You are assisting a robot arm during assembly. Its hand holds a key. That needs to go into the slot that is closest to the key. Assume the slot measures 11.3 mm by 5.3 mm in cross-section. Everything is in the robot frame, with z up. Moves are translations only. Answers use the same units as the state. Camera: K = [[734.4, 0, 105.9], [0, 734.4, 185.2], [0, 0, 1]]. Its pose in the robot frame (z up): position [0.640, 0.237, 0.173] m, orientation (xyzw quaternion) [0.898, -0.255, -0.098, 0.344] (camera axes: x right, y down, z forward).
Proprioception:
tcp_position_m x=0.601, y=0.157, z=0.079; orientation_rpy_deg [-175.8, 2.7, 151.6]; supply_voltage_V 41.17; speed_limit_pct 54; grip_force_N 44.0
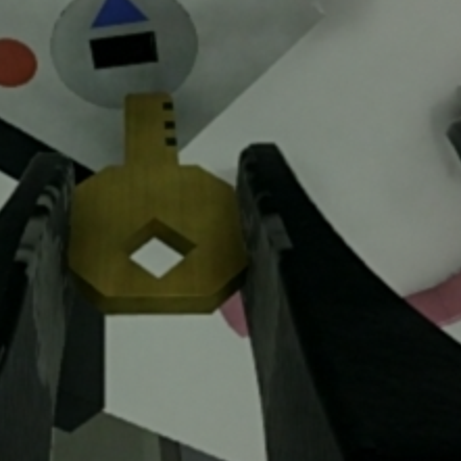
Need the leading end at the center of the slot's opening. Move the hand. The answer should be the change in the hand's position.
x=0.000, y=0.009, z=-0.005
